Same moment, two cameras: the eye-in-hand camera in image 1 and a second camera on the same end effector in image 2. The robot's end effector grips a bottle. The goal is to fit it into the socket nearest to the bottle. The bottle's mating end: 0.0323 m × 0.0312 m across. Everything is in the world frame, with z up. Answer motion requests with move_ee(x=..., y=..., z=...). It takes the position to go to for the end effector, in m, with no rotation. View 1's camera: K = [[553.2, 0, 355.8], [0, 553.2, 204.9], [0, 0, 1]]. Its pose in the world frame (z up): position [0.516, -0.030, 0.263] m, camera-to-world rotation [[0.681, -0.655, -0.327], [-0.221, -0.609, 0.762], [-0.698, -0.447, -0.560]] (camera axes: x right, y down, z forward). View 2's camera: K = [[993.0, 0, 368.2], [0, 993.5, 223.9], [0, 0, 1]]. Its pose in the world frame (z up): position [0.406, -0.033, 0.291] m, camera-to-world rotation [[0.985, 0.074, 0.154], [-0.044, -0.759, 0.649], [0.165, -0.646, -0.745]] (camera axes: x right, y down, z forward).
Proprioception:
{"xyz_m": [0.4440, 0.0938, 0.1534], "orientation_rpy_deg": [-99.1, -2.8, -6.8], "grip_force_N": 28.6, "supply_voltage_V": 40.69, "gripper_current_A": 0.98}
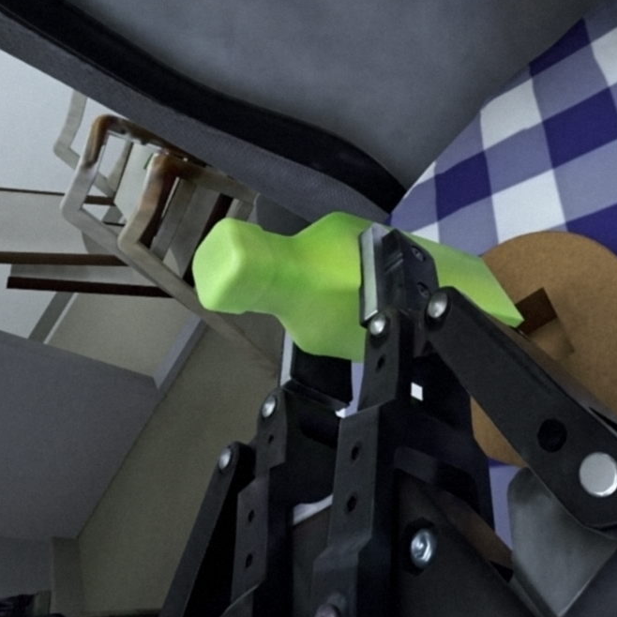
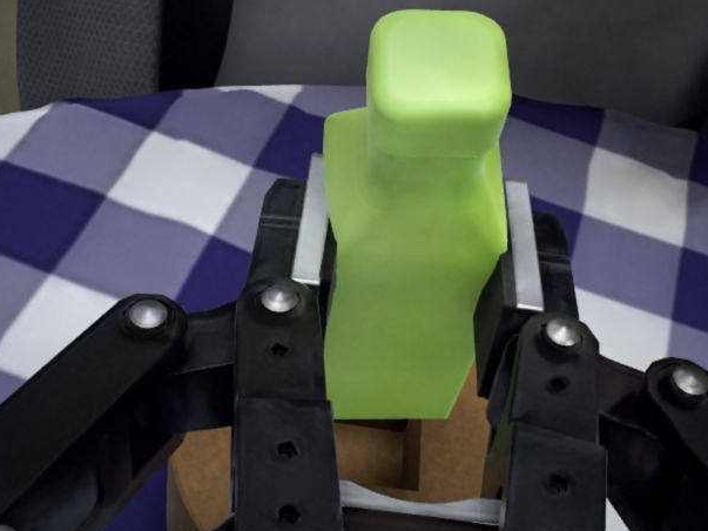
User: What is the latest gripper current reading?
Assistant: 0.98 A
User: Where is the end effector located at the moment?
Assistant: [0.4440, 0.0938, 0.1534]
